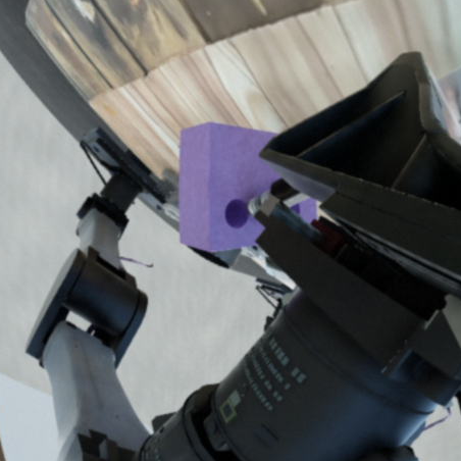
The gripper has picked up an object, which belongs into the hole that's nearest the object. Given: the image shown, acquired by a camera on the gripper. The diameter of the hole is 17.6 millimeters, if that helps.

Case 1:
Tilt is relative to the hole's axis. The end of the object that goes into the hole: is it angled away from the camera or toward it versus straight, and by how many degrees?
Toward the camera, 4°
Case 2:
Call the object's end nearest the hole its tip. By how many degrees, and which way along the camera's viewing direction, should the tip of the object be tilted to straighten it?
4° away from the camera
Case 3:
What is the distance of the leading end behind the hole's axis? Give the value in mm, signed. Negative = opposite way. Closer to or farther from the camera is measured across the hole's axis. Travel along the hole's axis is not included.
9.8
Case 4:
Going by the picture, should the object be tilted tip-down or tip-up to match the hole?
tip-up
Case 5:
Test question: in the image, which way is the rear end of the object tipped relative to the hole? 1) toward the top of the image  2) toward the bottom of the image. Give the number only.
1
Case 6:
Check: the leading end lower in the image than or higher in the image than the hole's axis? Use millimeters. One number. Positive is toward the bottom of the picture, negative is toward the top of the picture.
-3.7
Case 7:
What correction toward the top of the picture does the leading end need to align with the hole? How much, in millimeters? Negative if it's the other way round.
-3.7
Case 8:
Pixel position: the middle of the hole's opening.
(237, 213)
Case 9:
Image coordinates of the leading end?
(252, 208)
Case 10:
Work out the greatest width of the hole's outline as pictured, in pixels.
30
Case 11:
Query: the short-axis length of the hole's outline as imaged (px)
23
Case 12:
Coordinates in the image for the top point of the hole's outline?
(238, 198)
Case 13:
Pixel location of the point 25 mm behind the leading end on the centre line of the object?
(282, 193)
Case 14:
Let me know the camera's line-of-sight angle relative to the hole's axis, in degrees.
38
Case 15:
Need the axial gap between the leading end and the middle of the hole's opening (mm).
2.8
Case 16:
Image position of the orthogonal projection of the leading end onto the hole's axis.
(240, 214)
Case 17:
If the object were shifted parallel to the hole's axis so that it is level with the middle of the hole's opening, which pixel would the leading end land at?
(250, 208)
